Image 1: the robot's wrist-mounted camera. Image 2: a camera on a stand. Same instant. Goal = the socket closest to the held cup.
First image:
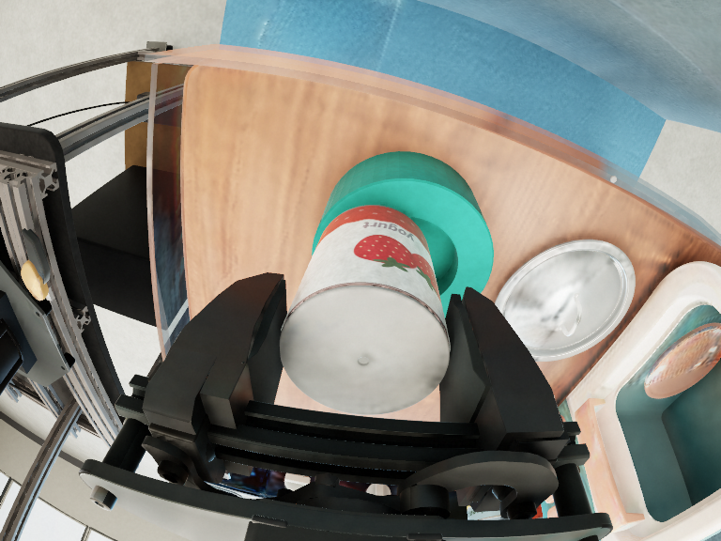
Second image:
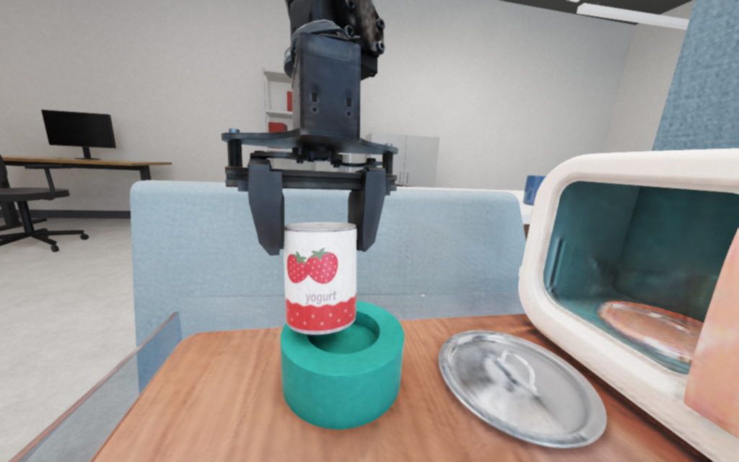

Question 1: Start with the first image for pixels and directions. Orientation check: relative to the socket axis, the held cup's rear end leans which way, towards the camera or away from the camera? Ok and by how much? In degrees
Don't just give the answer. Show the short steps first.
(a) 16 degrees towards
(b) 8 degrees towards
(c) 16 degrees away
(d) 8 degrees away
If it were straight, the held cup would be seen about 34° from end-on
It's seen about 26° from end-on
Its rear end leans 34 - 26 = 8° towards the camera, so its leading end points away from the camera
So: b
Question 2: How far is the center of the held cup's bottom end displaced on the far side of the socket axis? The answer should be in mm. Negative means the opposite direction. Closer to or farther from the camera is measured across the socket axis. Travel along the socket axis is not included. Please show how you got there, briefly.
The first image: leading end at (373, 256), socket at (402, 265)
The second image: leading end at (321, 318), socket at (343, 328)
Let g be the gap along the axis, d the offset away from the first image's camera, and s the offset to the right in the first image
s ≈ -12.2 mm
In the first image it looks -3.8 mm out along the axis: 0.58 g + 0.82 d + 0.06 s = -3.8
In the second image it looks 6.5 mm out along the axis: 0.83 g - 0.53 d + 0.19 s = 6.5
Solving: g = 5.7 mm, d = -7.8 mm
So: -7.8
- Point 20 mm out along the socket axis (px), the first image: (403, 296)
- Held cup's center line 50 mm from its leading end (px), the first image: (365, 336)
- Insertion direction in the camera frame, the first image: [0.09, -0.59, 0.81]
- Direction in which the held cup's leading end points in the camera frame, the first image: [0.07, -0.47, 0.88]
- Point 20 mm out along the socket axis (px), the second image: (344, 300)
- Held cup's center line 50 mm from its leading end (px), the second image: (320, 241)
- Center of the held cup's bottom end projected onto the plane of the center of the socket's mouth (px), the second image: (321, 326)
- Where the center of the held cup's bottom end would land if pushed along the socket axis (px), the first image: (374, 248)
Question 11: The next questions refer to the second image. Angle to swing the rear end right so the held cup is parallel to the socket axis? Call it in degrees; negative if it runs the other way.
1
